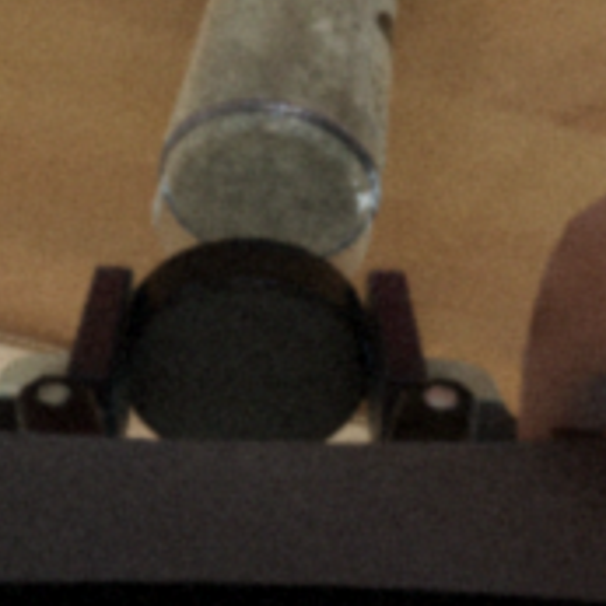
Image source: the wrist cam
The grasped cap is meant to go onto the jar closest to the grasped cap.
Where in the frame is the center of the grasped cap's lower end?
(245, 334)
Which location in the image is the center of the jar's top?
(259, 232)
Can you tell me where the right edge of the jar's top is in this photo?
(366, 253)
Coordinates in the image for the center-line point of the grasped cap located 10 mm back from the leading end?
(245, 370)
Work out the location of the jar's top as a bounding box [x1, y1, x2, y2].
[152, 151, 368, 302]
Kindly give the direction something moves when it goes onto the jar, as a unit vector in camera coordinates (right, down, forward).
[0.14, -0.65, 0.75]
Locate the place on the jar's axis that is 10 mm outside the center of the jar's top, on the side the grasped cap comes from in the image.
(251, 273)
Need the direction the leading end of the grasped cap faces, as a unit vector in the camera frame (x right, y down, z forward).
[-0.02, -0.49, 0.87]
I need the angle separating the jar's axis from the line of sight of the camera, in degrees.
47
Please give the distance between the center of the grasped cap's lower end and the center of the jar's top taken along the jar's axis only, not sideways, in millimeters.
13.9
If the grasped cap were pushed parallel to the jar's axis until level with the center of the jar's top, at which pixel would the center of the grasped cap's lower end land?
(256, 277)
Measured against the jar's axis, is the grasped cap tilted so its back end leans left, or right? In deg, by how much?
8° right
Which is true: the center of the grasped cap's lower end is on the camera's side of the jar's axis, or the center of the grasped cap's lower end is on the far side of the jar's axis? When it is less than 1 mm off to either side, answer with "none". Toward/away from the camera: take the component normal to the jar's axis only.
Far side
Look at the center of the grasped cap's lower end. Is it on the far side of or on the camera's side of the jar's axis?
Far side
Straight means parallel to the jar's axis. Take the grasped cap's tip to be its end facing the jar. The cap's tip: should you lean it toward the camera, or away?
toward
